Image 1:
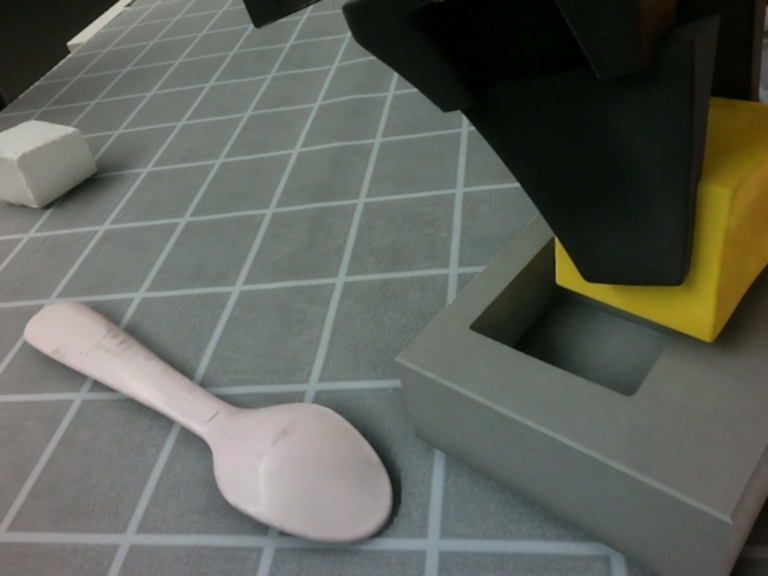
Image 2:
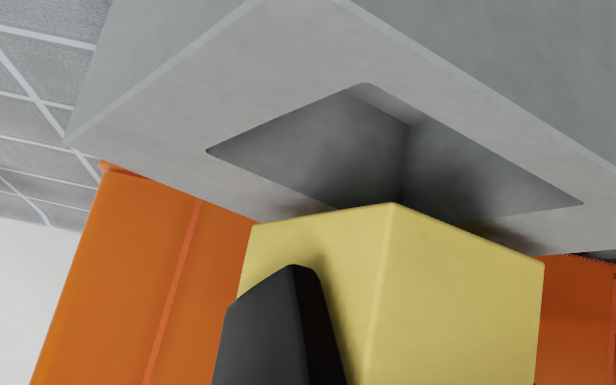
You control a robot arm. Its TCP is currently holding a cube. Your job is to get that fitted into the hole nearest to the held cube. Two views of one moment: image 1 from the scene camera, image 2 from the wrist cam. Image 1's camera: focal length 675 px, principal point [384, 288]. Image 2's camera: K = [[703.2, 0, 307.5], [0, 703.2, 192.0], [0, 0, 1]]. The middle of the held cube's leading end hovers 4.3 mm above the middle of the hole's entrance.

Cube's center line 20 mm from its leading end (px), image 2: [375, 364]
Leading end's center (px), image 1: [664, 271]
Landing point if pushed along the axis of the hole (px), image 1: [663, 286]

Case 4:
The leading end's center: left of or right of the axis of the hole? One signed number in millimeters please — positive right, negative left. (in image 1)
16.4

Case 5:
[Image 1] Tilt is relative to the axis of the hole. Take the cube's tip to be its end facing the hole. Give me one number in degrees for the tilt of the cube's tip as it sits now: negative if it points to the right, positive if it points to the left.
+2°
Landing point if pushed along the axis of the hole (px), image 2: [397, 217]
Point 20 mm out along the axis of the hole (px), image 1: [585, 236]
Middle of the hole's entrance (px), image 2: [381, 175]
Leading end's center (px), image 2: [392, 241]

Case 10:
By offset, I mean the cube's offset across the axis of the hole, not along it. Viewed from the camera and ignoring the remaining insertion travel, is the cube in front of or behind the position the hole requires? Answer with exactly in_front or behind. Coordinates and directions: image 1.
behind

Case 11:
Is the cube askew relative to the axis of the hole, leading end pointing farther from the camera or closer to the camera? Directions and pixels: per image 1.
Closer

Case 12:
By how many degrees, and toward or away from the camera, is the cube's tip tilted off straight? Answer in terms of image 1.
3 degrees, toward the camera.
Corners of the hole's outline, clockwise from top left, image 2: [201, 151], [363, 78], [586, 204], [391, 233]

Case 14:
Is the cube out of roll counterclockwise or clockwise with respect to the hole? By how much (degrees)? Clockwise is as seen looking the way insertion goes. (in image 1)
Clockwise, 3°

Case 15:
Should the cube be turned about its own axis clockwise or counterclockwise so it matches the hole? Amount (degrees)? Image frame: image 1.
Counterclockwise, 3°
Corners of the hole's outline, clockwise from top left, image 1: [552, 236], [710, 281], [631, 398], [465, 329]
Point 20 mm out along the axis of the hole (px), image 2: [353, 311]
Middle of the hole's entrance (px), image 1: [586, 306]

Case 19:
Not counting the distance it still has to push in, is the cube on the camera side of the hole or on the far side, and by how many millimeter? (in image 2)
On the far side, 17.7 mm.

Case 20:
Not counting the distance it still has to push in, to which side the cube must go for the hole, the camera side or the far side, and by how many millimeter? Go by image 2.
To the camera side, 17.7 mm.

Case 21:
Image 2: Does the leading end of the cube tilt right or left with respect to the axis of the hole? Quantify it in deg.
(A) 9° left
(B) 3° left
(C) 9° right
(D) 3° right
B

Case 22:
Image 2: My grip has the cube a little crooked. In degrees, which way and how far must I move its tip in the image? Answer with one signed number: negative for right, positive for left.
-3°
